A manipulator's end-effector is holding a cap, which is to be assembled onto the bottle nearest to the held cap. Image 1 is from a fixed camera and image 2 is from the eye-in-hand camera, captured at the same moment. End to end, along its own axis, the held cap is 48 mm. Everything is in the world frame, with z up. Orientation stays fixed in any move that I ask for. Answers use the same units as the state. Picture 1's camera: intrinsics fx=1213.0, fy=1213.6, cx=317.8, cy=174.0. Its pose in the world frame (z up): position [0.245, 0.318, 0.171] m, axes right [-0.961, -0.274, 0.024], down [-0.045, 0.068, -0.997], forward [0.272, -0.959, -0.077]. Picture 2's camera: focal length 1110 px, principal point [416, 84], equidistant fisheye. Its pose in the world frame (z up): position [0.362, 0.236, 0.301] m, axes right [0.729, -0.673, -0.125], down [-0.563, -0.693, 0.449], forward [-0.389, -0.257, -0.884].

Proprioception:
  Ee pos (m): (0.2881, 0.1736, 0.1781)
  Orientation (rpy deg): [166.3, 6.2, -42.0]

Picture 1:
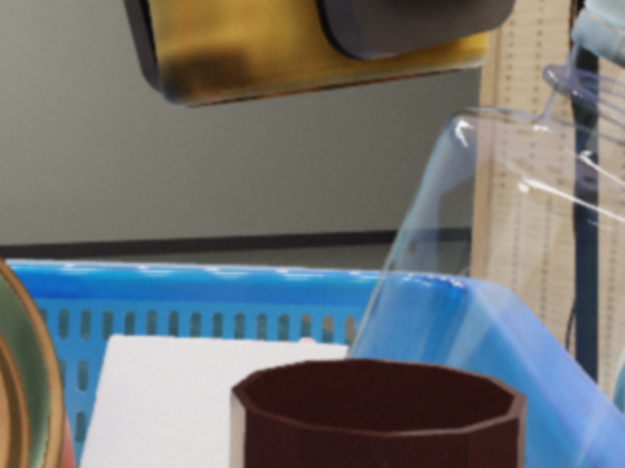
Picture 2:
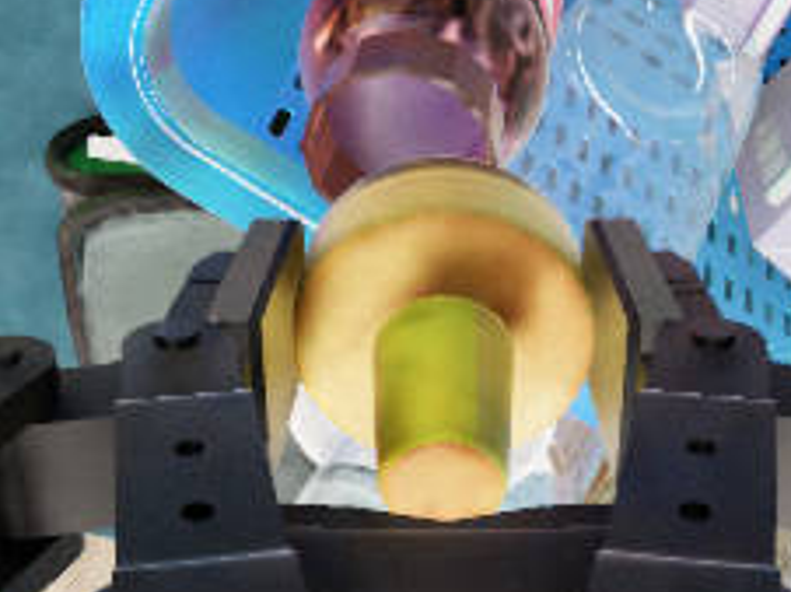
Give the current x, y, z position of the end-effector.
(0.2881, 0.1736, 0.1781)
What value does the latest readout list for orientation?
[166.3, 6.2, -42.0]
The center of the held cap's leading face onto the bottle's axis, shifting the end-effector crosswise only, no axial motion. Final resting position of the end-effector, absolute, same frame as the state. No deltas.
(0.2788, 0.1810, 0.1781)
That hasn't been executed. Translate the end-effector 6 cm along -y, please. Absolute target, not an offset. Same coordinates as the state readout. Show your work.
Now at (0.2881, 0.1736, 0.1781)
Move by (0.0000, -0.0600, 0.0000)
x: 0.2881 + 0.0000 = 0.2881
y: 0.1736 - 0.0600 = 0.1136
z: 0.1781 + 0.0000 = 0.1781
=> (0.2881, 0.1136, 0.1781)
